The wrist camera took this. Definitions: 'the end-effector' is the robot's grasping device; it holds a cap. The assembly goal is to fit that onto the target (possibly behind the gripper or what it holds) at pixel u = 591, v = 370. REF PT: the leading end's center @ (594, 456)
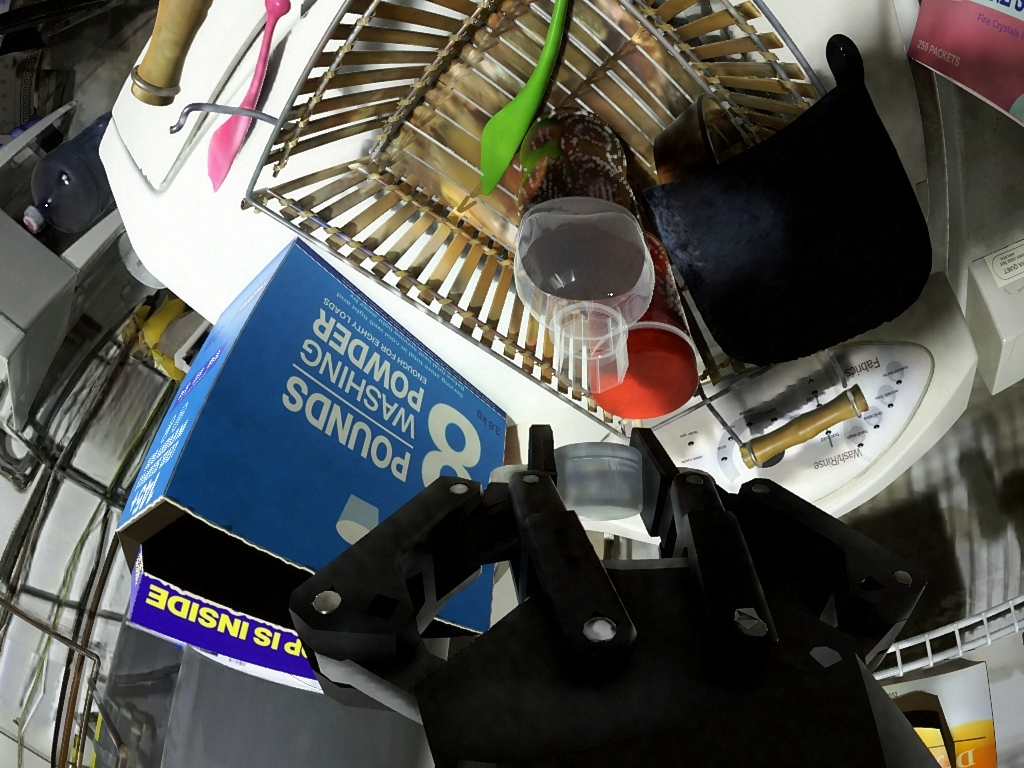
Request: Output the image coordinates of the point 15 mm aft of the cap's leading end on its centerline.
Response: (595, 501)
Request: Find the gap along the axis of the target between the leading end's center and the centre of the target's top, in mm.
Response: 31.3 mm
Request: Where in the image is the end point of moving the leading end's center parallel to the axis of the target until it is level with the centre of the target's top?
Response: (592, 383)
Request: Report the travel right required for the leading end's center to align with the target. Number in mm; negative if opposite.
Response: -0.4
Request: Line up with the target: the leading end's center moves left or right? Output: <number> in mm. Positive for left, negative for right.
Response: 0.4
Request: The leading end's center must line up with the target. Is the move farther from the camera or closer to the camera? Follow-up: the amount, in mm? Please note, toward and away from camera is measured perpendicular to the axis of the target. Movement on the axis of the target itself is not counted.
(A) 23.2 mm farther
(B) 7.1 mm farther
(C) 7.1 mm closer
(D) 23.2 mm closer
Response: C
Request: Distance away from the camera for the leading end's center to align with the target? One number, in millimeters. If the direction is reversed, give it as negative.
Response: -7.1
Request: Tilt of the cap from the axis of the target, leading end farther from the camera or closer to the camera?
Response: Closer
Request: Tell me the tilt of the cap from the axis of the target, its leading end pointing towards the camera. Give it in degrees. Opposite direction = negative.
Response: 14
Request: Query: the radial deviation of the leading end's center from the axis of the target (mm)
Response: 7.1 mm
